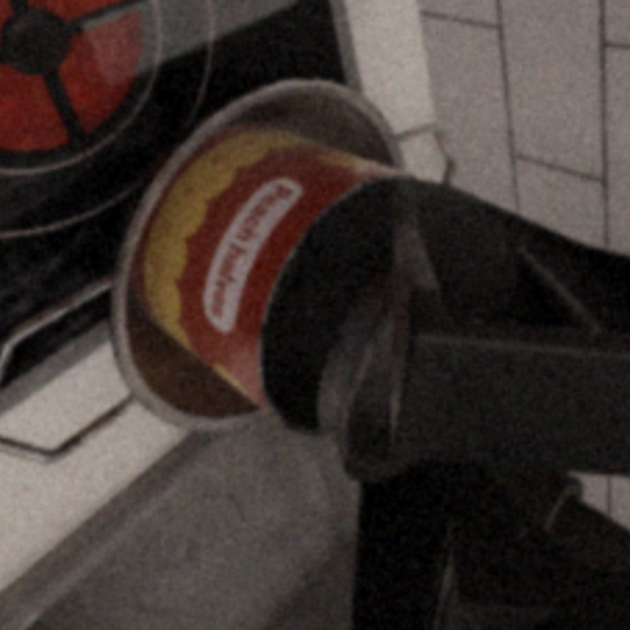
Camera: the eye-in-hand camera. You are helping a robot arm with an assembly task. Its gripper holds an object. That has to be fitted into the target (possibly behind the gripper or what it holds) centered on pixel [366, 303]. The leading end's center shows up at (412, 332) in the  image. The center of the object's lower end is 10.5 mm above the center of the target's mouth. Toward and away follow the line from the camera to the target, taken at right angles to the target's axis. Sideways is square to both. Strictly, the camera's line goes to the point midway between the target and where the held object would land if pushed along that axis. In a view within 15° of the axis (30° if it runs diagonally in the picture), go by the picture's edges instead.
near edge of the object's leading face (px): (351, 301)
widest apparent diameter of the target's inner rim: 270 px
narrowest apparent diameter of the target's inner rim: 161 px
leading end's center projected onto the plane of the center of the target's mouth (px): (380, 315)

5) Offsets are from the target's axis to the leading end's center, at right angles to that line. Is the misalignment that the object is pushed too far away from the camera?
Yes

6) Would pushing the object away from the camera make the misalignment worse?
Yes

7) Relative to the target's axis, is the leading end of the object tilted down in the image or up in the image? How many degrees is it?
up, 5 degrees

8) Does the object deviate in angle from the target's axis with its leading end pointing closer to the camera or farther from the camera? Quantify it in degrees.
closer, 7 degrees

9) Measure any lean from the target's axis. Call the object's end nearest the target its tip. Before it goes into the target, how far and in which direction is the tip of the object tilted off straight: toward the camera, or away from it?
7° toward the camera
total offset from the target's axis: 7.2 mm
